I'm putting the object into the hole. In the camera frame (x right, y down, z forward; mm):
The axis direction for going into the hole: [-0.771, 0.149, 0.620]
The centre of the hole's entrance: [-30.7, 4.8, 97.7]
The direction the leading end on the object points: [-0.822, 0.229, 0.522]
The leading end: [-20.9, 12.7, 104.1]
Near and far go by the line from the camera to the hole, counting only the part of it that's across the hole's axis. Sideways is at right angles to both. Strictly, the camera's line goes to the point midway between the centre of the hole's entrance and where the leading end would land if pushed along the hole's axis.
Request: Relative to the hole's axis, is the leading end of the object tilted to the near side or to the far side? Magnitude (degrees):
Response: 7° to the near side
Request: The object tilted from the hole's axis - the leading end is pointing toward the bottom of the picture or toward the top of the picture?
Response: Down
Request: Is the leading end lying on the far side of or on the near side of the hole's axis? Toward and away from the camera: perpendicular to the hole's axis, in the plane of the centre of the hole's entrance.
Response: Far side
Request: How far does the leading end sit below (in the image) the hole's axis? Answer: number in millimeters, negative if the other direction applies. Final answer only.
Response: +9.1
